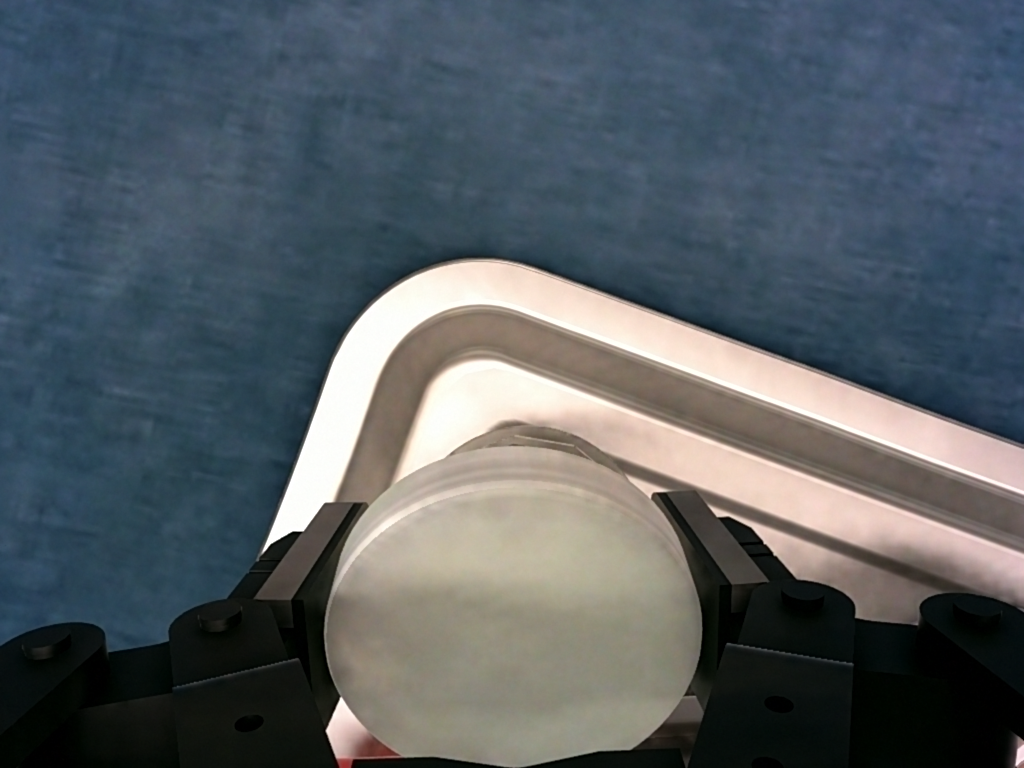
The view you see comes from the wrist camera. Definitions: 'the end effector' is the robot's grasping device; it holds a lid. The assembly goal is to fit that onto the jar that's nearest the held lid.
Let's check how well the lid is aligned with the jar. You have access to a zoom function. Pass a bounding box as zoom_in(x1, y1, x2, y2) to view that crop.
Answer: zoom_in(240, 158, 850, 768)
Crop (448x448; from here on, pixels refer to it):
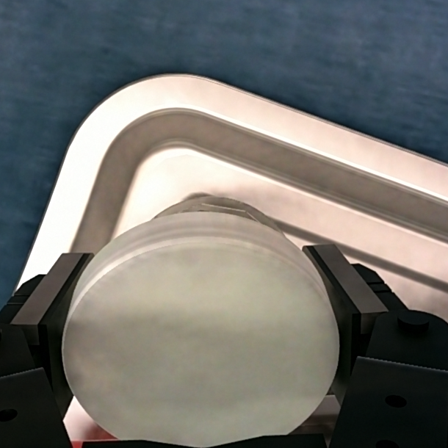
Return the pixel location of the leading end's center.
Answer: x=200, y=324
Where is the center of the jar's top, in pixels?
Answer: x=208, y=294
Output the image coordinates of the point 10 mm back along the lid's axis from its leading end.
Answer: x=201, y=358
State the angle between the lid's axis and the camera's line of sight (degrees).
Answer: 38 deg
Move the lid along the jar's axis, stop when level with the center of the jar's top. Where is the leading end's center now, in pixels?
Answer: x=209, y=294
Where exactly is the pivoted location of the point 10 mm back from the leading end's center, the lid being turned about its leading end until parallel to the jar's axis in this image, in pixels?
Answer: x=196, y=335
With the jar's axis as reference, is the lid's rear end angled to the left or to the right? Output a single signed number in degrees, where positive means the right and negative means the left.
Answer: 4
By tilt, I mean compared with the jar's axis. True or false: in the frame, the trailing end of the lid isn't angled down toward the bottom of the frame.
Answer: False
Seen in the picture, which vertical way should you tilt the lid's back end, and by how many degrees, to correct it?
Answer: Up, 26°
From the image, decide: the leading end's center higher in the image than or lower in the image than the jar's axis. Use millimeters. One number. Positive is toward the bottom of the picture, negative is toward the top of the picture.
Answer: 0.0
